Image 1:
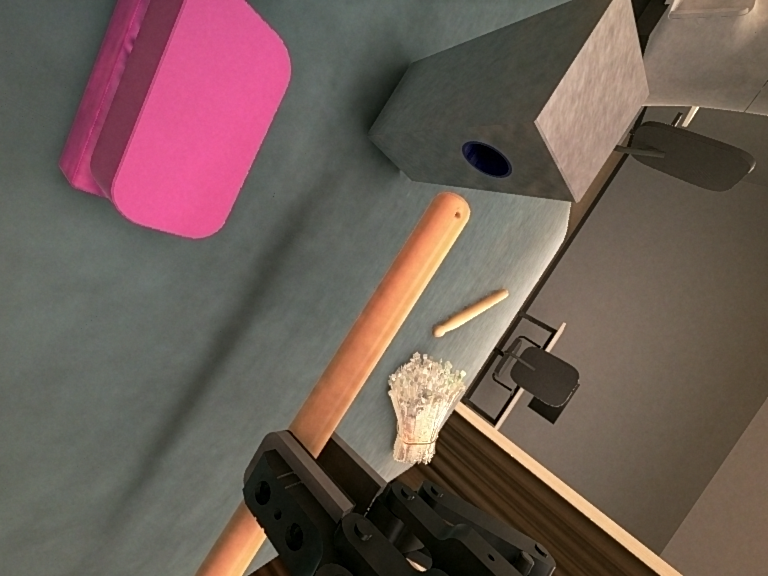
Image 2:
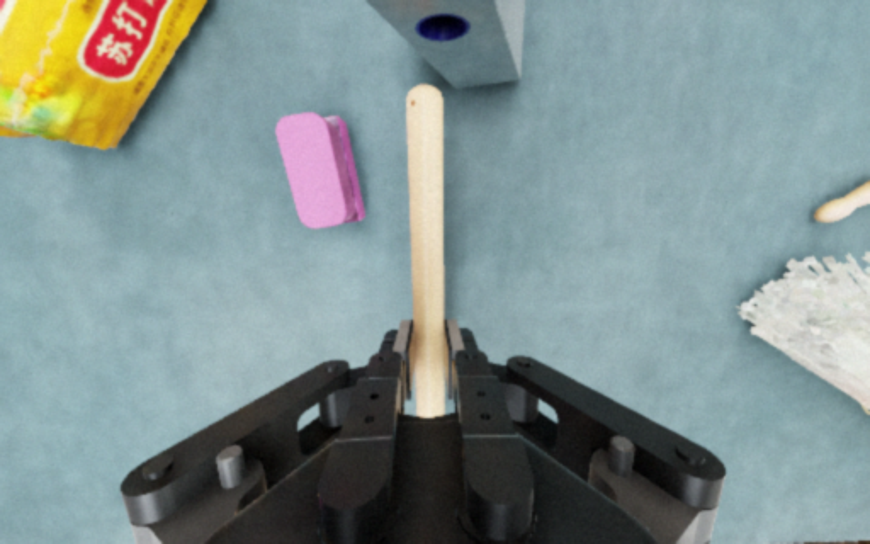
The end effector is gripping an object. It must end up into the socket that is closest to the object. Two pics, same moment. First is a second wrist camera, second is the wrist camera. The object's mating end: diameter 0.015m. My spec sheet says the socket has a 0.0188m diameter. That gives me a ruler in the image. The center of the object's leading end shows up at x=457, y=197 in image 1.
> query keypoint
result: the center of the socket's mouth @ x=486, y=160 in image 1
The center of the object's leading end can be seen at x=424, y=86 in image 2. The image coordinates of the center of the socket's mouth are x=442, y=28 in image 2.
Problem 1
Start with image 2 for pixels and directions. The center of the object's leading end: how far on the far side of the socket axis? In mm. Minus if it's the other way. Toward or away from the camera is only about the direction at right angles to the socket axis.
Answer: -2.6

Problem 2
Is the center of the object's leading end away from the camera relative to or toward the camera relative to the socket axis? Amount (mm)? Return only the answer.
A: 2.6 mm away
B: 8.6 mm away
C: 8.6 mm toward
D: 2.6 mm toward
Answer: D

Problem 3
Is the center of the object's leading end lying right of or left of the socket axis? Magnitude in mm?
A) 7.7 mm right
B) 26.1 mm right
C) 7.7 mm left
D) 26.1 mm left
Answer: C

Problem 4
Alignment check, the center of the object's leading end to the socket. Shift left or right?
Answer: right

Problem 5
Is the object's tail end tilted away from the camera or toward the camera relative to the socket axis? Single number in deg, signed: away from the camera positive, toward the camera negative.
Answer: 0
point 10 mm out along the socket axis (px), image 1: x=472, y=182
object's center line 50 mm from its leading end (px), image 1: x=384, y=312
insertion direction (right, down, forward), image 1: [0.54, -0.84, -0.03]
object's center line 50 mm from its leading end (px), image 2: x=426, y=212
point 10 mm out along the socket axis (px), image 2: x=442, y=58
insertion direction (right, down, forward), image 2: [-0.01, -0.96, -0.27]
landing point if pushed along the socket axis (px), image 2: x=422, y=25
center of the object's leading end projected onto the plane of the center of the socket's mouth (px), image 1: x=488, y=149
